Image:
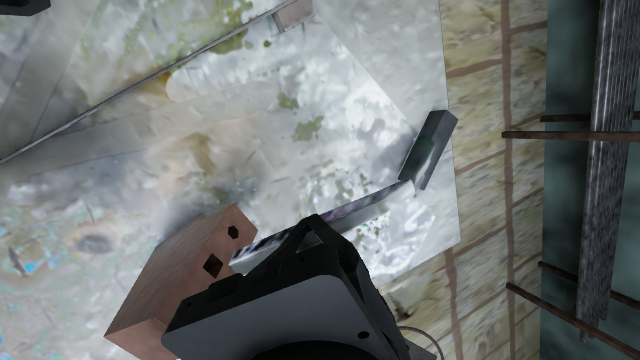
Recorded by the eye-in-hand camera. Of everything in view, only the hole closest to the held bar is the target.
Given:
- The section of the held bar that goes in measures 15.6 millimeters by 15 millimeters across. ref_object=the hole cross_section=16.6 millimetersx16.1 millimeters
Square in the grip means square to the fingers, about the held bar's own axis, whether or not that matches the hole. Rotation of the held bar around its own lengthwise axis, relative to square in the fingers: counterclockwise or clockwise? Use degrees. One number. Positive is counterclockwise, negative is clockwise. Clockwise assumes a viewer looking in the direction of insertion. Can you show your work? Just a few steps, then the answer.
Across its leading end, its midline runs from (230, 257) to (241, 270)
Square in the fingers, that would run from (230, 257) to (241, 270)
So it's rolled about 0°
Final answer: 0
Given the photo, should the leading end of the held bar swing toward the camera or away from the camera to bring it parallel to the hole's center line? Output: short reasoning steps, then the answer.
If it were straight, the held bar would be seen about 47° from end-on
It's seen about 55° from end-on
Its rear end leans 55 - 47 = 8° away from the camera, so its leading end points toward the camera
Final answer: away
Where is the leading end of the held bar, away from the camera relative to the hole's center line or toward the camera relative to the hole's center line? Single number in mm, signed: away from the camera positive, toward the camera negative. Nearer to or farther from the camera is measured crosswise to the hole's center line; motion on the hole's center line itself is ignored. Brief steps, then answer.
Leading end at (235, 264), hole at (213, 265)
Gap along the axis ≈ 32.2 mm
Pushed straight in, it lands at (207, 276)
Its miss has a component of 9.1 px toward the camera
Scale that way ≈ 1.0 px/mm
Offset = 9.1 / 1.0 = 9.1 mm
Final answer: -9.1
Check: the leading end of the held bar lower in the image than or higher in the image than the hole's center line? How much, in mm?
lower, 6.2 mm
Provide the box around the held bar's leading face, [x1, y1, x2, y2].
[227, 251, 243, 277]
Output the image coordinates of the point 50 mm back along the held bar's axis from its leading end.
(290, 240)
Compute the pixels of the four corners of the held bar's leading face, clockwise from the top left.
(233, 251), (243, 263), (238, 277), (227, 265)
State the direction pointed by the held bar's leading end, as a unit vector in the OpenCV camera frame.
[-0.89, 0.42, 0.19]
